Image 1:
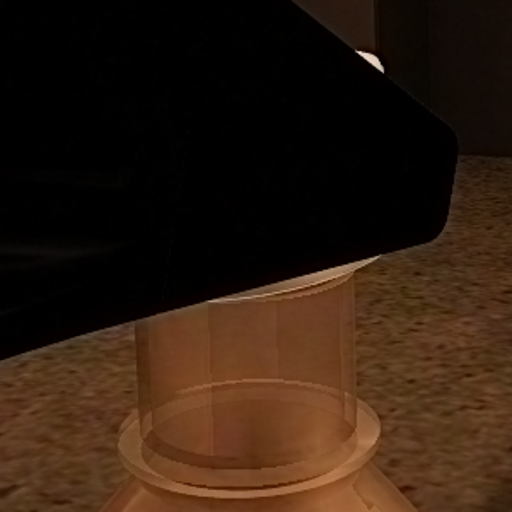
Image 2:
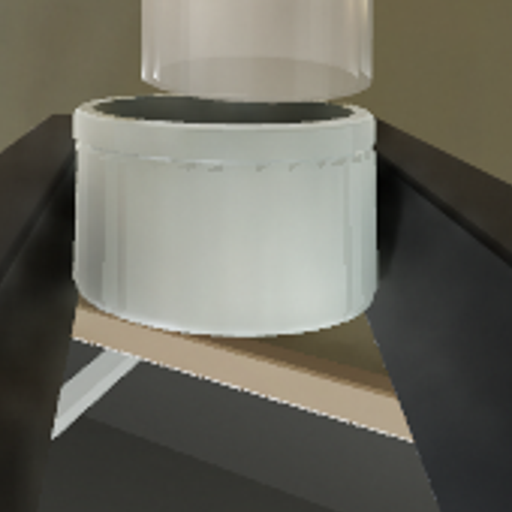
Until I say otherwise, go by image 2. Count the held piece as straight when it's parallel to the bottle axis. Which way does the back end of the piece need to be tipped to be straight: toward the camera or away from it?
The back end needs to be tipped away from the camera.
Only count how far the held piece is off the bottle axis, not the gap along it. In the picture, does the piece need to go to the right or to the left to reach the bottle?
It needs to go to the right.
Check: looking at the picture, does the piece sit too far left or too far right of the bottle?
Too far left
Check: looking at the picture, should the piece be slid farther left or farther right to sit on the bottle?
Farther right
